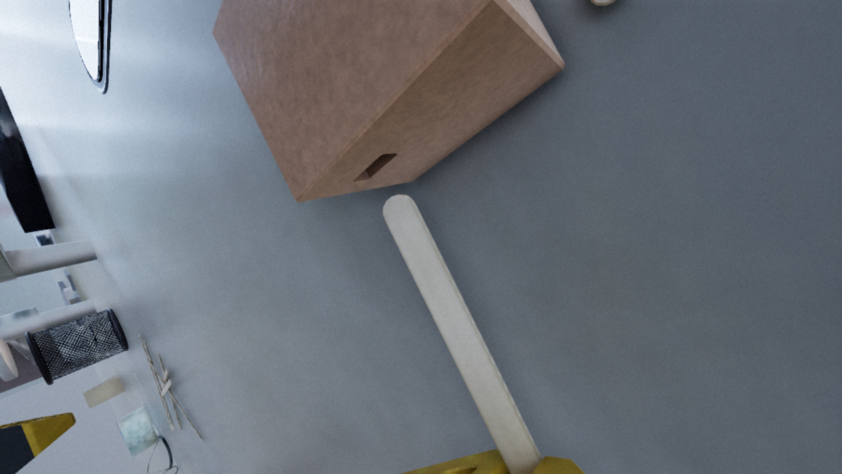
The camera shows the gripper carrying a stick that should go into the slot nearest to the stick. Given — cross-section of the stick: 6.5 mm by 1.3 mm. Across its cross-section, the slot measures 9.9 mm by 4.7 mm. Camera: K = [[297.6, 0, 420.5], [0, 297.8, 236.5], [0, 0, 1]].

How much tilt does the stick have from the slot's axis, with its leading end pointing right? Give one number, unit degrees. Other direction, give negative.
1

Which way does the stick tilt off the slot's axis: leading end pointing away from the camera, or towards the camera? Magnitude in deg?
1 degree towards

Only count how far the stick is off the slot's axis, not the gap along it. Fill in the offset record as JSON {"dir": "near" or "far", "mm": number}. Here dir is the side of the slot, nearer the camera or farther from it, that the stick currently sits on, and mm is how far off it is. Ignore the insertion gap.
{"dir": "near", "mm": 3.6}

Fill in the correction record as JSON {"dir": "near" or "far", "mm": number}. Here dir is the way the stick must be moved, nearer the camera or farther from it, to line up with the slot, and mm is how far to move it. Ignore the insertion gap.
{"dir": "far", "mm": 3.6}

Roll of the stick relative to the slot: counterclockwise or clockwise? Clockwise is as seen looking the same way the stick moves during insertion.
clockwise

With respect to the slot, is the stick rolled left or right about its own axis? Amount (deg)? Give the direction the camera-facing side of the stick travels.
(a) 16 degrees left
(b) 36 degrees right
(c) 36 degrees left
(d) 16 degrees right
d

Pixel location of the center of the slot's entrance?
[374, 167]

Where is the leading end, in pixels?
[392, 196]

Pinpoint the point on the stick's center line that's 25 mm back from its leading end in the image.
[454, 322]

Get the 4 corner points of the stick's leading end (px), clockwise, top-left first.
[378, 204], [403, 189], [406, 189], [381, 203]

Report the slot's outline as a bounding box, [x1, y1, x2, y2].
[351, 153, 398, 181]

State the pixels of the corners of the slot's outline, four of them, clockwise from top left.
[351, 181], [382, 154], [398, 153], [368, 179]

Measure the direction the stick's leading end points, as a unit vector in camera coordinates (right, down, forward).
[-0.45, -0.89, 0.02]

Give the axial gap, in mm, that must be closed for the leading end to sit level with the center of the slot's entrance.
7.3 mm

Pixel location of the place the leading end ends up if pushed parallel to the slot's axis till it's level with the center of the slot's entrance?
[374, 161]

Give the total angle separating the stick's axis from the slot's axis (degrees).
1
